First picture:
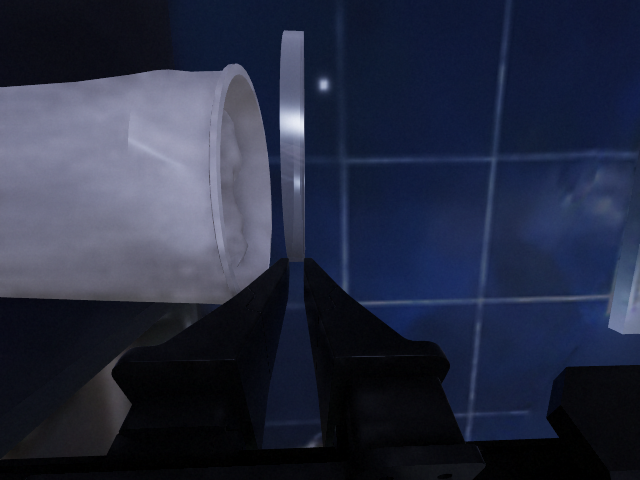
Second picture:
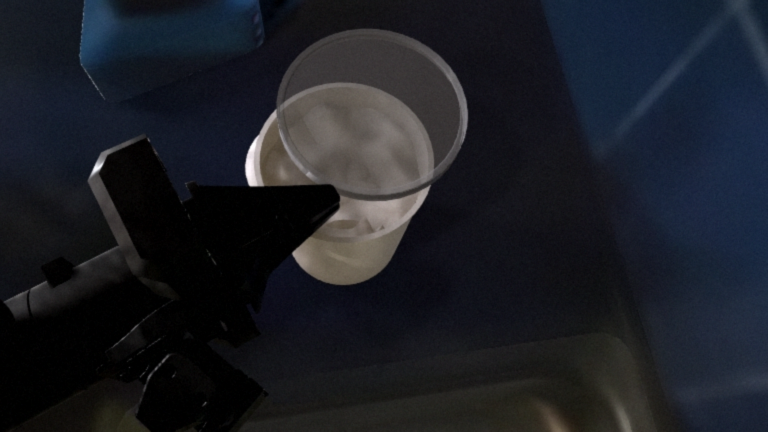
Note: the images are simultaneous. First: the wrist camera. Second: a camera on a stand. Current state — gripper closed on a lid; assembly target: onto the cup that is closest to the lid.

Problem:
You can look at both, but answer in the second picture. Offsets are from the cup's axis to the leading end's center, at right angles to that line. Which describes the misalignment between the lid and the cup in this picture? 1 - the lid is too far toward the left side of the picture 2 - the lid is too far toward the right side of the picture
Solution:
2

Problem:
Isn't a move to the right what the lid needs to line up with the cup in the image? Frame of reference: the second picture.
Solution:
No

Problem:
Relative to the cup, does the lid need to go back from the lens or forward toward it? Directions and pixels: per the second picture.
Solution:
Forward toward the lens, 22.5 mm.
